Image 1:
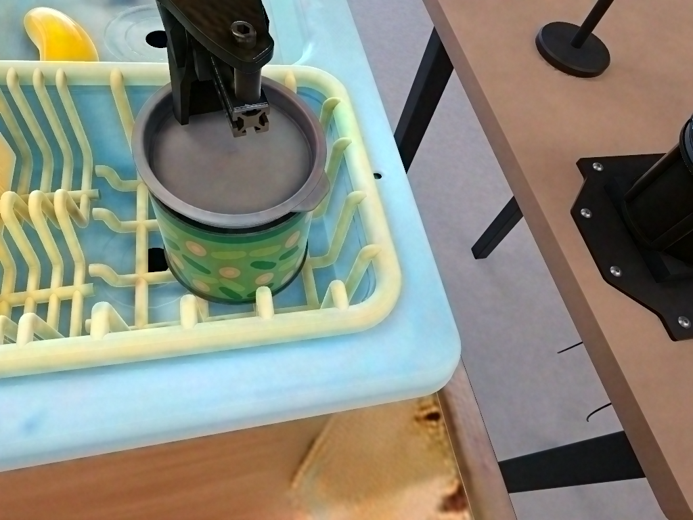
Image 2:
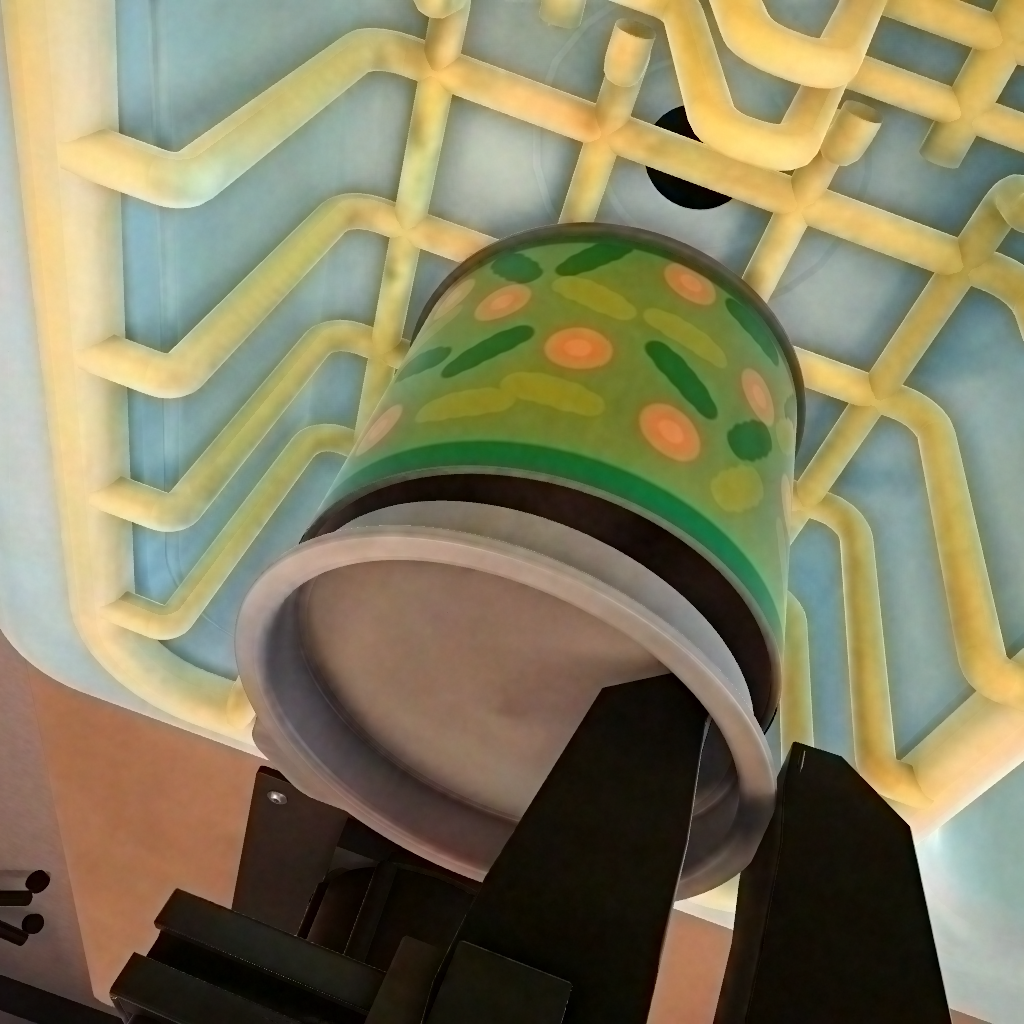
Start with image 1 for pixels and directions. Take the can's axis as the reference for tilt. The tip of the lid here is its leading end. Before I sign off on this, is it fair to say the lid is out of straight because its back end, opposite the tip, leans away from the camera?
No
